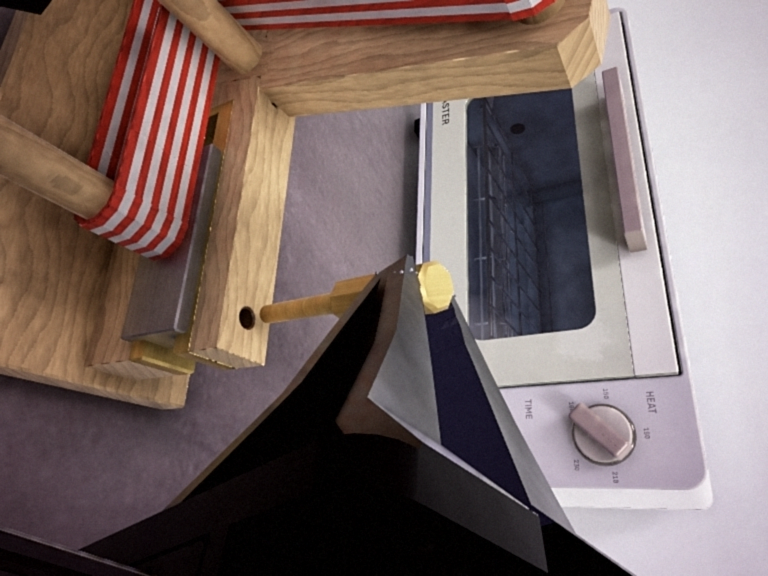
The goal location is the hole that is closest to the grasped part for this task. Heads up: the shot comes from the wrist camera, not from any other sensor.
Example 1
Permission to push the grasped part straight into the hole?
Not yet. Tilt the grasped part's back end 19 deg away from the camera, pivoting on its leading end. Move the grasped part 4 mm towards the camera. Then guide it straight in.
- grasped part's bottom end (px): [265, 314]
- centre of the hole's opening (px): [247, 318]
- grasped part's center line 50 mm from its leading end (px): [364, 298]
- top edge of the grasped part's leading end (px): [263, 305]
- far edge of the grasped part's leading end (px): [273, 313]
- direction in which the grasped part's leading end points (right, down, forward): [-0.67, 0.12, 0.73]
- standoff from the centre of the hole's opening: 4 mm
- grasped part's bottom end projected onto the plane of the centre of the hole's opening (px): [255, 316]
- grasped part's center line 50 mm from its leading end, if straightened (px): [401, 291]
